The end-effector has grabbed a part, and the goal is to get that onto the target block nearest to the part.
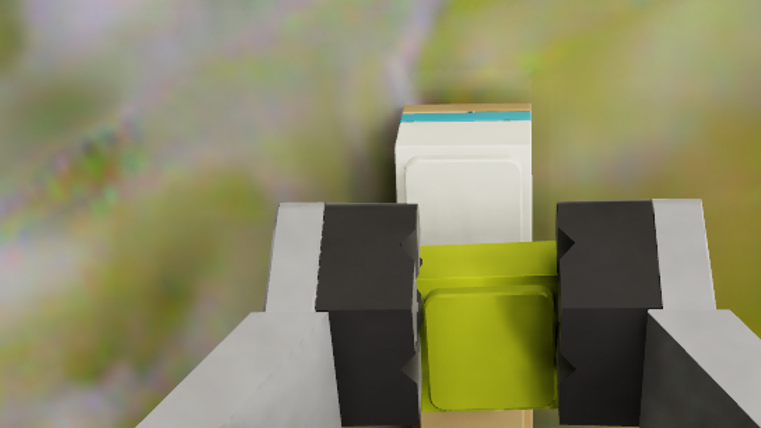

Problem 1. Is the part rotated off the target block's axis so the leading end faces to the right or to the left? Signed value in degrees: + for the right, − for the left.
-1

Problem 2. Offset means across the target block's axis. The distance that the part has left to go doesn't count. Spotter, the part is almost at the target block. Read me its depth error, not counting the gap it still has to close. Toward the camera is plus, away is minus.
-2.7 mm

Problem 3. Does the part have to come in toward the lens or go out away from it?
in

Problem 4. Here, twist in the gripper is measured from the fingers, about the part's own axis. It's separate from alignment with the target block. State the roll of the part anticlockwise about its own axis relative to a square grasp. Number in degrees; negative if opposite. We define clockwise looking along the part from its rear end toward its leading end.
2

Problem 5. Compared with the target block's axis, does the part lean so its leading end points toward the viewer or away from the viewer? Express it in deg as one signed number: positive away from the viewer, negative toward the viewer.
-1

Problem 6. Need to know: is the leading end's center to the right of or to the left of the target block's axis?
Right

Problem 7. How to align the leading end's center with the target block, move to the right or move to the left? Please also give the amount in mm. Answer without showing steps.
3.5 mm left

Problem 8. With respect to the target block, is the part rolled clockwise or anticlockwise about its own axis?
Anticlockwise

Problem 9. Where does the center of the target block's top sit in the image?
(464, 247)

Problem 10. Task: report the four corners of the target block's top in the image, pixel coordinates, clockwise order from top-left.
(402, 160), (522, 158), (523, 332), (408, 332)

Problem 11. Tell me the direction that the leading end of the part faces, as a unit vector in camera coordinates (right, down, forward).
[0.09, -0.38, 0.92]

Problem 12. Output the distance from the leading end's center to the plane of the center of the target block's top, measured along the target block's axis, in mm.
10.9

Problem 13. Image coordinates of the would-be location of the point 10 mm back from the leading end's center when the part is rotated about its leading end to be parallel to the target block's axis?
(489, 345)

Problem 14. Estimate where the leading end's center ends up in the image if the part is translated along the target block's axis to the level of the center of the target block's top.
(492, 271)

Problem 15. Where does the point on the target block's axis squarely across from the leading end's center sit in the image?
(460, 283)

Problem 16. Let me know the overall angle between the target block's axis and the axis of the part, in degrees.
1
